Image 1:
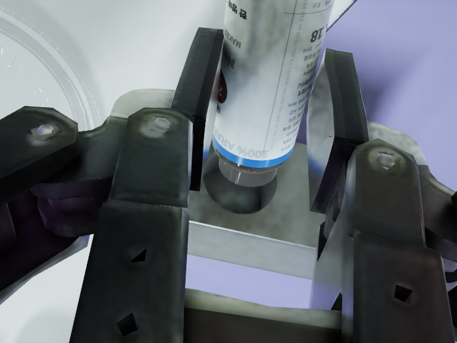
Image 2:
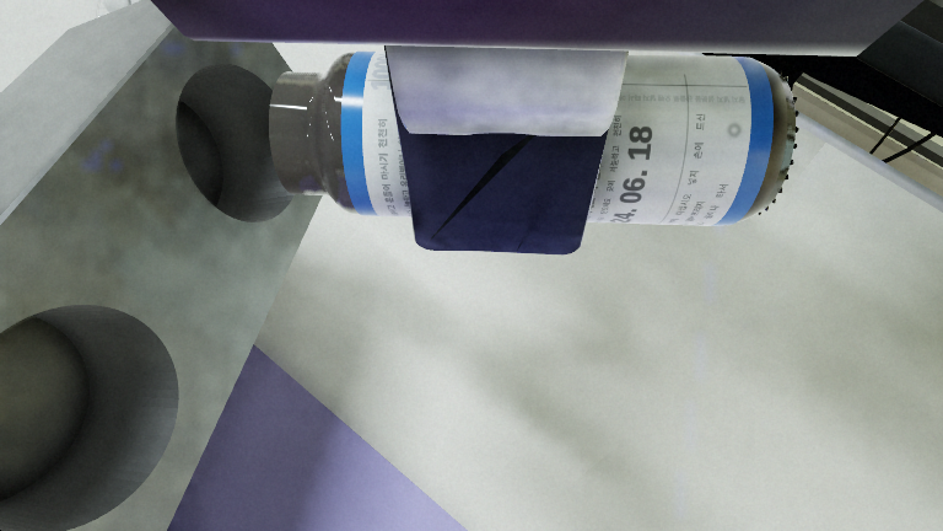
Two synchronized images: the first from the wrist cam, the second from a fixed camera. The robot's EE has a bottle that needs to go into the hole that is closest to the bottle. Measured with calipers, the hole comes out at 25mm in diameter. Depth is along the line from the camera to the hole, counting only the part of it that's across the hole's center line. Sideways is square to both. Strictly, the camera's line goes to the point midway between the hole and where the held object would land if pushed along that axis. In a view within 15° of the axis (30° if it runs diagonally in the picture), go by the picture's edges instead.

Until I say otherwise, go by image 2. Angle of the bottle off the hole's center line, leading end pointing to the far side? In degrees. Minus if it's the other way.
-18
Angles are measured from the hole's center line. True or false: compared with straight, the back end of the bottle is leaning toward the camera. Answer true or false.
false
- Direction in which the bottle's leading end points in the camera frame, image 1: [-0.11, 0.71, 0.70]
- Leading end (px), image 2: (293, 134)
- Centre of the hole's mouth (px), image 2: (246, 144)
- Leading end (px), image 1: (247, 165)
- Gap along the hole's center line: 9.8 mm
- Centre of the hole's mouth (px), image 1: (240, 177)
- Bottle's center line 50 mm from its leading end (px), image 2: (622, 141)
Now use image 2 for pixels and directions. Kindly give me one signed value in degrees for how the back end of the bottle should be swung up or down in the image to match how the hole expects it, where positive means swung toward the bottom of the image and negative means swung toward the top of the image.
-12°
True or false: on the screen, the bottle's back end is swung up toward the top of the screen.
False
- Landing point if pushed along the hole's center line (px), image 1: (240, 177)
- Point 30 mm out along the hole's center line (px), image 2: (407, 111)
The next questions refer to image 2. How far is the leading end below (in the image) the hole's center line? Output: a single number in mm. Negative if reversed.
0.0
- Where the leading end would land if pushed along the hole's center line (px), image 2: (246, 144)
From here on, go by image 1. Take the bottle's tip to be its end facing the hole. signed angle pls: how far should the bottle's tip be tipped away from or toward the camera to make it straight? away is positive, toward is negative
+17°
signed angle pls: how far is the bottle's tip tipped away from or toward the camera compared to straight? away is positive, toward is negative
-17°
